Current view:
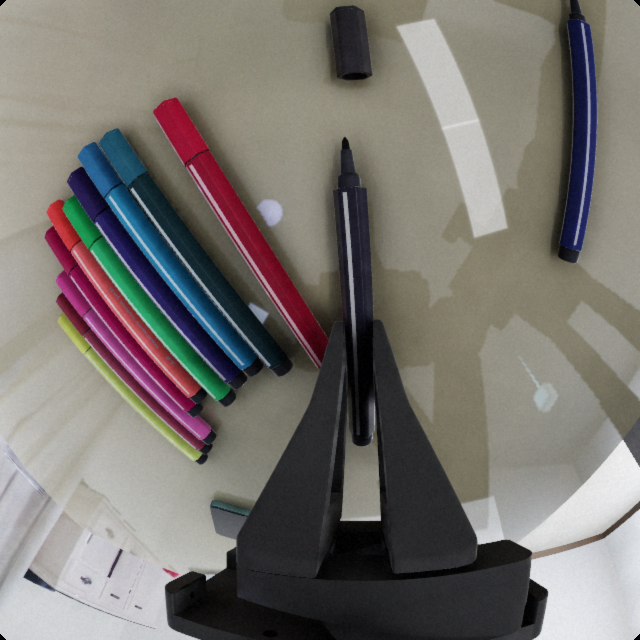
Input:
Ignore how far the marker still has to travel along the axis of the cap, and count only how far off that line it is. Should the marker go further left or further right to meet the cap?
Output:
right
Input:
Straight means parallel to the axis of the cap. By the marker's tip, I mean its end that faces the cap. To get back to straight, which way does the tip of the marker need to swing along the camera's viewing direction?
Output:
Toward the camera
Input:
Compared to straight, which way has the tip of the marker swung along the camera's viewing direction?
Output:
Away from the camera
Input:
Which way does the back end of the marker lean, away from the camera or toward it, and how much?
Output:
Toward the camera, 8 degrees.
